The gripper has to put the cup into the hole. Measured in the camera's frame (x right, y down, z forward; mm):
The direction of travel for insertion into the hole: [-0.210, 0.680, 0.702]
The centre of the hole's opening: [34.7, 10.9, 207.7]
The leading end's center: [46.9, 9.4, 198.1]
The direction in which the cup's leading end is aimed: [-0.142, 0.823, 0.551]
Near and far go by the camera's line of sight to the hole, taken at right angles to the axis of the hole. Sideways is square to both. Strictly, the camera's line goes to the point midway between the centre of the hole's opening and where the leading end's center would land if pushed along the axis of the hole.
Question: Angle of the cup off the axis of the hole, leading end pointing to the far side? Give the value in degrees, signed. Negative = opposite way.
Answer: -9

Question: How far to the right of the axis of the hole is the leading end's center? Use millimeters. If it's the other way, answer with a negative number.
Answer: 11.7

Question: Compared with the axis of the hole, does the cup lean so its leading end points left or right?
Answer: Right
